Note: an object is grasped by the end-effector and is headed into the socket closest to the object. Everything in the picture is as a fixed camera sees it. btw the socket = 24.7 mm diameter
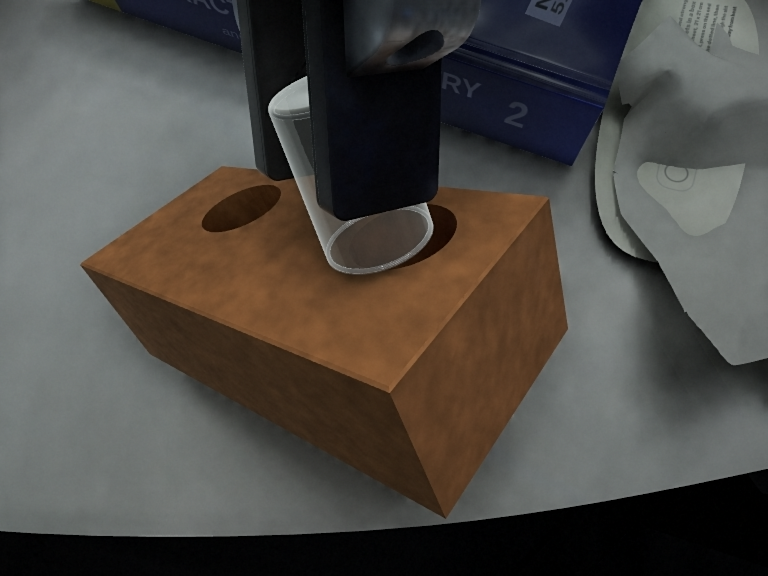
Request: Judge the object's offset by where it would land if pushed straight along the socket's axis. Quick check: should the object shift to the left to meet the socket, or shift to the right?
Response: It should shift to the right.
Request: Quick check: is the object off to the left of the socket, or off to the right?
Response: It's off to the left.
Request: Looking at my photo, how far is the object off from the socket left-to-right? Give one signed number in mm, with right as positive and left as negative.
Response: -5 mm
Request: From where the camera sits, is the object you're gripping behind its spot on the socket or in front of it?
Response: In front
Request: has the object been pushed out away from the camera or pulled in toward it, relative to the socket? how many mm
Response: pulled in toward the camera, 2 mm
